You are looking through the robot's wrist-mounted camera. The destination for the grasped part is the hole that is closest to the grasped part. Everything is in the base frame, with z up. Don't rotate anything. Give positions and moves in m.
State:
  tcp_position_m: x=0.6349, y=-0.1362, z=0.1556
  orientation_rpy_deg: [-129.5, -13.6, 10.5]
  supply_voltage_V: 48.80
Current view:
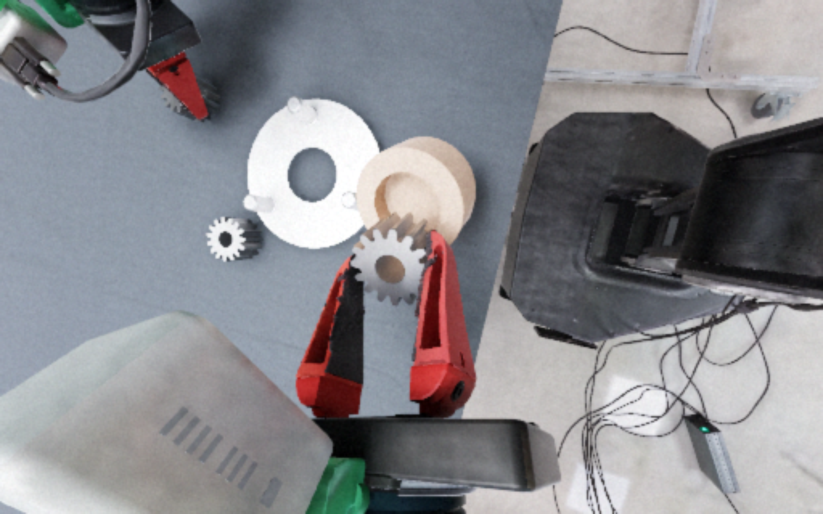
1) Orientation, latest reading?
[-129.5, -13.6, 10.5]

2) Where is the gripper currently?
x=0.6349, y=-0.1362, z=0.1556
